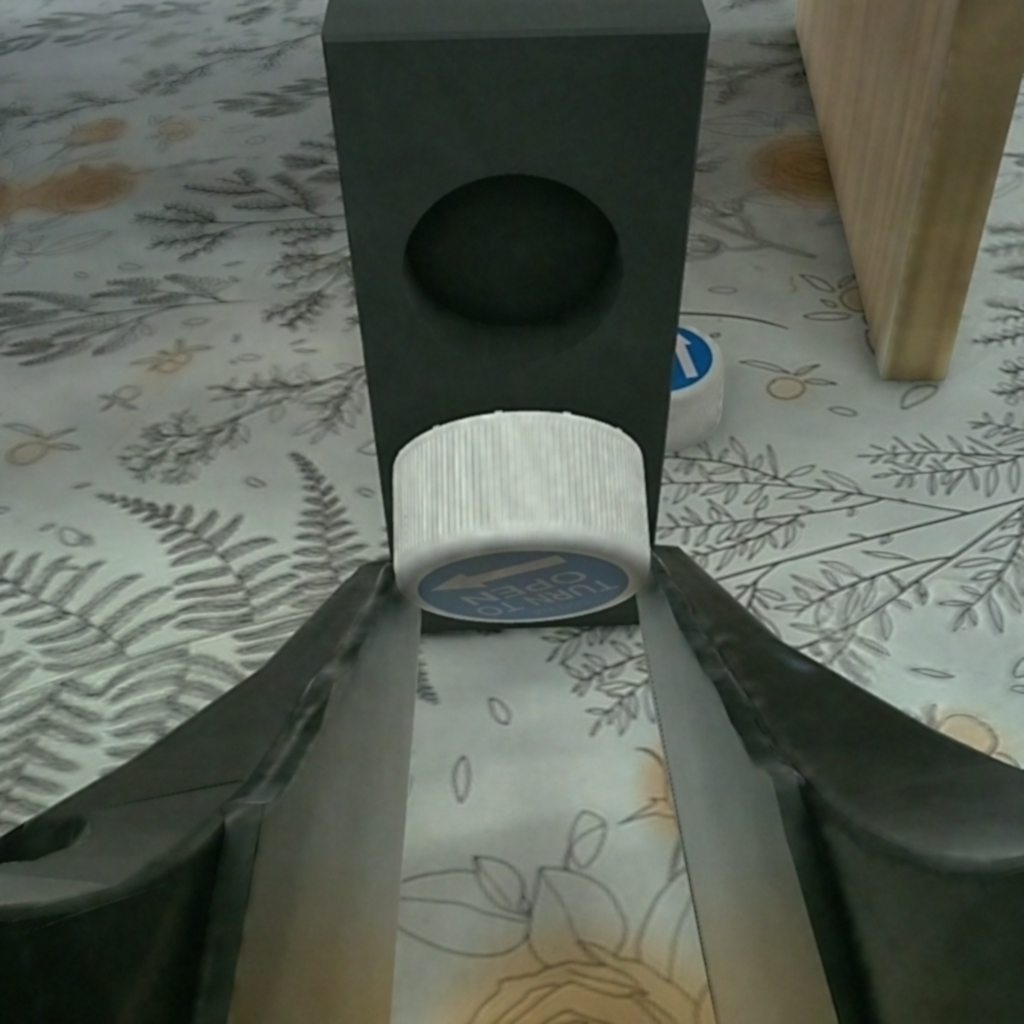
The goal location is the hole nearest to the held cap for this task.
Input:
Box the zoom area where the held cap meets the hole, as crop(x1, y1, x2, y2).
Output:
crop(180, 0, 800, 620)
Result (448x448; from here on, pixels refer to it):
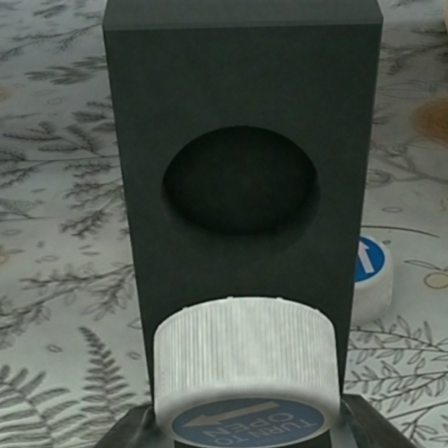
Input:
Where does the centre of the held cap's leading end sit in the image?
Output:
(244, 337)
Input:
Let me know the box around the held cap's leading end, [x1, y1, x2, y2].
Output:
[154, 295, 333, 371]
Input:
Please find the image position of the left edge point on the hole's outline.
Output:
(160, 202)
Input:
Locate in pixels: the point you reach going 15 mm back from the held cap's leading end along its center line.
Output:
(247, 421)
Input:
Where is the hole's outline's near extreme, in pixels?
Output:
(237, 125)
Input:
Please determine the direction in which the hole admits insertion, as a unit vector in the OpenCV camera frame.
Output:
[-0.03, -0.71, 0.70]
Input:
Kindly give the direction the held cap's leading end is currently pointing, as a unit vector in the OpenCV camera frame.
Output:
[-0.04, -0.92, 0.38]
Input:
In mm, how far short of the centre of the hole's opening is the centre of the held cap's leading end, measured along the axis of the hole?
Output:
37.0 mm
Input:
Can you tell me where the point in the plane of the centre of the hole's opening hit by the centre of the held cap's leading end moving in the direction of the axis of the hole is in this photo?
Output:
(238, 210)
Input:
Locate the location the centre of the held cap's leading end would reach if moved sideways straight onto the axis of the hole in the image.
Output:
(246, 324)
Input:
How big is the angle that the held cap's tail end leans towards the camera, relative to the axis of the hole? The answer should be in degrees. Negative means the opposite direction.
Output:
-22
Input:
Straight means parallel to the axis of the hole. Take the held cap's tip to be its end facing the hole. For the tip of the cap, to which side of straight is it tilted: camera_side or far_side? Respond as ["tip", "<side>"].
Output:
["tip", "camera_side"]
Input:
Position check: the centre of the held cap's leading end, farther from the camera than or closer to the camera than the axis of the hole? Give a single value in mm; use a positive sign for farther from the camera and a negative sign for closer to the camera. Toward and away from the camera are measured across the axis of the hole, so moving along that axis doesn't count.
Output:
2.8
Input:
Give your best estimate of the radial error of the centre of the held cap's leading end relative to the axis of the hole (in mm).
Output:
2.9 mm
